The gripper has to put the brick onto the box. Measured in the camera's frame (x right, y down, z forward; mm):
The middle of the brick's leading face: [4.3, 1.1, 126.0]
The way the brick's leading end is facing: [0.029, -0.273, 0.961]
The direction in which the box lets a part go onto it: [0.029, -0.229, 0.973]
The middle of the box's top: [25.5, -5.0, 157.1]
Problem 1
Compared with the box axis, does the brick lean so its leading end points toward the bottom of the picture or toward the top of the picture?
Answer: up
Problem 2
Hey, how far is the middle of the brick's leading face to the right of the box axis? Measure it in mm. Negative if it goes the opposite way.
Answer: -20.2
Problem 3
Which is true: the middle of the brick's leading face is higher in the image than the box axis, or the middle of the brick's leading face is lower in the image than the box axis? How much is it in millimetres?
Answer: 1.1 mm higher
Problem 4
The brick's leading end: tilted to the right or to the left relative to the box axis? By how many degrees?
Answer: 0.0°
